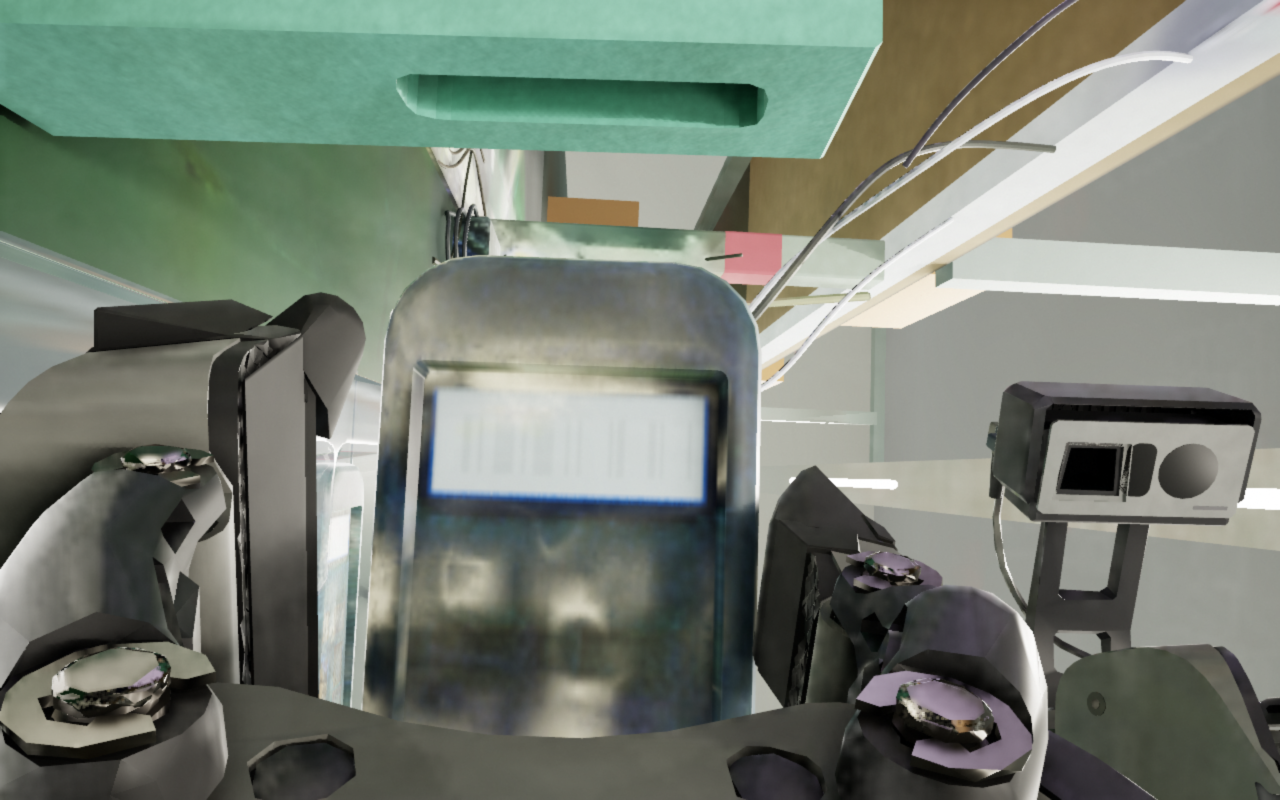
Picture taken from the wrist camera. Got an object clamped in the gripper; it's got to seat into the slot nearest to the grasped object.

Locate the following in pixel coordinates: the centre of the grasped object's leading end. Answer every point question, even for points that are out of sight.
(577, 262)
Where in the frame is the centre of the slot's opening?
(583, 102)
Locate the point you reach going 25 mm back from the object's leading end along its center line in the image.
(571, 433)
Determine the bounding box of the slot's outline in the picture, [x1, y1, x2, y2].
[386, 73, 773, 129]
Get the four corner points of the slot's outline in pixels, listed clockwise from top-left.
(386, 73), (773, 84), (759, 129), (415, 119)
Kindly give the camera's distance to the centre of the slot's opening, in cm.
14.3 cm
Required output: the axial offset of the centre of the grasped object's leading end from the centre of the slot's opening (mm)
26
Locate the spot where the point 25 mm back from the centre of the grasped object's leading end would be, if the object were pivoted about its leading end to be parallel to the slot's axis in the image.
(570, 433)
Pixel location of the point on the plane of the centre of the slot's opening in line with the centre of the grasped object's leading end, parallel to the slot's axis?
(585, 92)
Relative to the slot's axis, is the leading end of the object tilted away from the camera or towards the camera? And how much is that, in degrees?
0°
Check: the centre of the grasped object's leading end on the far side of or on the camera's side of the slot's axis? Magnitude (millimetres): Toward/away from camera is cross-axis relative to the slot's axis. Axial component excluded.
4 mm to the camera's side
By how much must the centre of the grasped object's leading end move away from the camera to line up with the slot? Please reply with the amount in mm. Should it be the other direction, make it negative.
+4
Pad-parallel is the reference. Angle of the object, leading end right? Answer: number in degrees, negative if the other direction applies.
-1
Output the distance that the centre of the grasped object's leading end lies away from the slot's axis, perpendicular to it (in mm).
4
